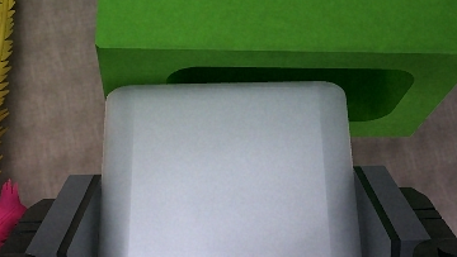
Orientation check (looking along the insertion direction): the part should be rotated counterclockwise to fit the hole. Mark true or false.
False

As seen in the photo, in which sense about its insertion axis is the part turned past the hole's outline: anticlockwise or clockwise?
anticlockwise

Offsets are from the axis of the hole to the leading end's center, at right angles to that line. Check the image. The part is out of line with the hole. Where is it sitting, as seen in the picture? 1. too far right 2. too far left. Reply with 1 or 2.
2

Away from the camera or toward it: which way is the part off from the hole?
away
